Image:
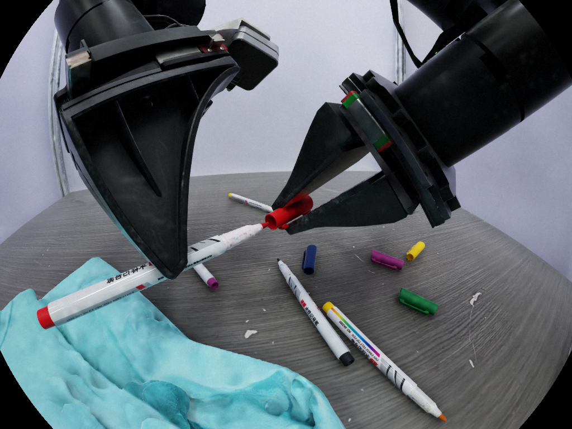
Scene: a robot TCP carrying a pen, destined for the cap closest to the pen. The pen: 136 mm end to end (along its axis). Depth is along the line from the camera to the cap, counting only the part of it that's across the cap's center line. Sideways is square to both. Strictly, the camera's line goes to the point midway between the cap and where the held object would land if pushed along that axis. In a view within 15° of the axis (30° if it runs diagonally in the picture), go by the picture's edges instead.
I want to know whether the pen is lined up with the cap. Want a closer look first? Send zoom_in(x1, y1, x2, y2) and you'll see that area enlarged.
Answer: zoom_in(210, 170, 310, 270)
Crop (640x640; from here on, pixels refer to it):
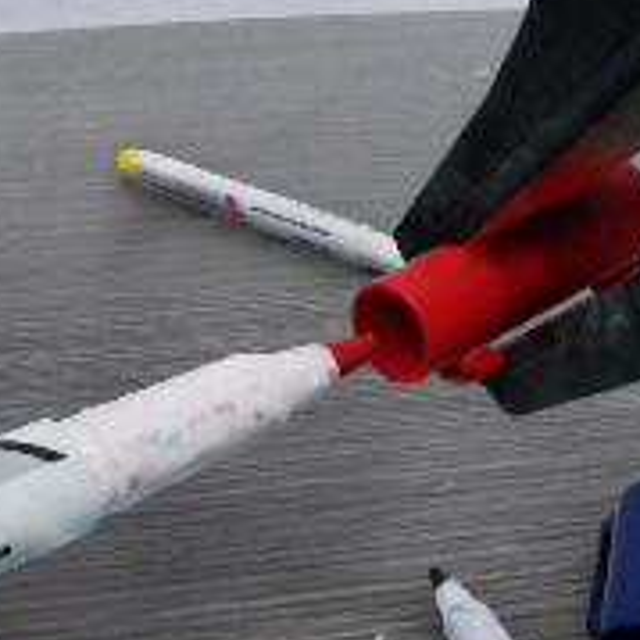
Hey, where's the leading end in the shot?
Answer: (376, 343)
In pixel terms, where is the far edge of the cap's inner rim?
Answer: (363, 348)
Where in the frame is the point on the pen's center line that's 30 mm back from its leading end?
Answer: (124, 450)
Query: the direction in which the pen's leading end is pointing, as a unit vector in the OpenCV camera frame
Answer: [0.66, -0.28, 0.70]
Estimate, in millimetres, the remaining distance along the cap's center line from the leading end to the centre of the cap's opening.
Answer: 2 mm
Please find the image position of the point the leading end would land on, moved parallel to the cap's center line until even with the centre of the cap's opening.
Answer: (387, 336)
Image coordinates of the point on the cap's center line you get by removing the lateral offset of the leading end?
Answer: (377, 340)
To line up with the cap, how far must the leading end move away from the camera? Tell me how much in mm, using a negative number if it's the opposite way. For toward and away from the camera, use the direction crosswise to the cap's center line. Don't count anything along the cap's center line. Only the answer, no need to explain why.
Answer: 0
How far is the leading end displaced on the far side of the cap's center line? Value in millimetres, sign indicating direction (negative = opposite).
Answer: 0
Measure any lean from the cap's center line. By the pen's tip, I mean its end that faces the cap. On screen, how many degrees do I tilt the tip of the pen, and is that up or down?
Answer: 4°, up
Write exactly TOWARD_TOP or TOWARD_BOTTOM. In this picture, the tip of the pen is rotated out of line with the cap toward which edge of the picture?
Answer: TOWARD_BOTTOM
